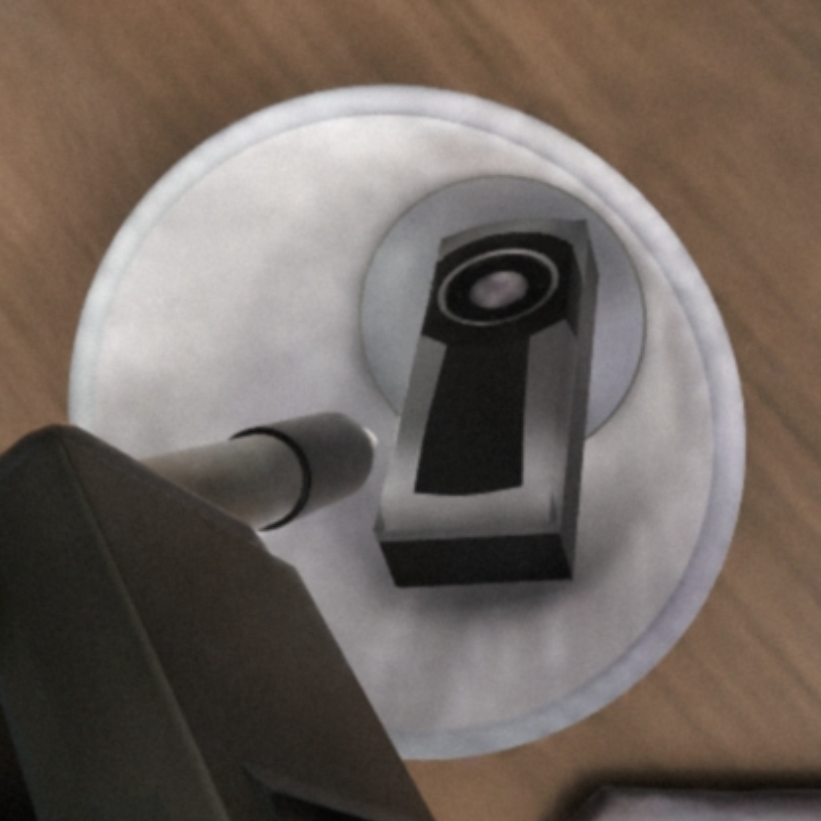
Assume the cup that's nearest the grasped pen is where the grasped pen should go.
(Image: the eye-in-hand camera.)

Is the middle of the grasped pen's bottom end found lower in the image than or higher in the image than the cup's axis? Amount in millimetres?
1.3 mm higher
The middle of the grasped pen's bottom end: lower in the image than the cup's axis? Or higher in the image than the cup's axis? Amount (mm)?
1.3 mm higher
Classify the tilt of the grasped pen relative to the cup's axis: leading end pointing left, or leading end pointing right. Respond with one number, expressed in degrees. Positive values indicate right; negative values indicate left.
-4
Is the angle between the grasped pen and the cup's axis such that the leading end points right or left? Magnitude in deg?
4° left
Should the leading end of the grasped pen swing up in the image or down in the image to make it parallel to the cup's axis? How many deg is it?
10° up
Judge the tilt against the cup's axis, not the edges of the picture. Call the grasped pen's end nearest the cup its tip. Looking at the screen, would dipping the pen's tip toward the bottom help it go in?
No
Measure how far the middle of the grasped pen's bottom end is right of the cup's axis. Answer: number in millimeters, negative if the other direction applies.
0.3
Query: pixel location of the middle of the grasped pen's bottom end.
[361, 445]
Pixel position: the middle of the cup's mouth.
[381, 434]
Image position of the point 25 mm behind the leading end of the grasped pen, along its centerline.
[317, 460]
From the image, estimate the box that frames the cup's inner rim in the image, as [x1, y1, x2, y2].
[90, 113, 714, 738]
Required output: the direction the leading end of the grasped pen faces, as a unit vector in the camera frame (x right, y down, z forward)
[0.22, 0.04, 0.97]
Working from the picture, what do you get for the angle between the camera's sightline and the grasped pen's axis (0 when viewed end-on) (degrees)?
11
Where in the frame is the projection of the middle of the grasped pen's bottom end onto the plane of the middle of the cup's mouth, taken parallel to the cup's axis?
[384, 424]
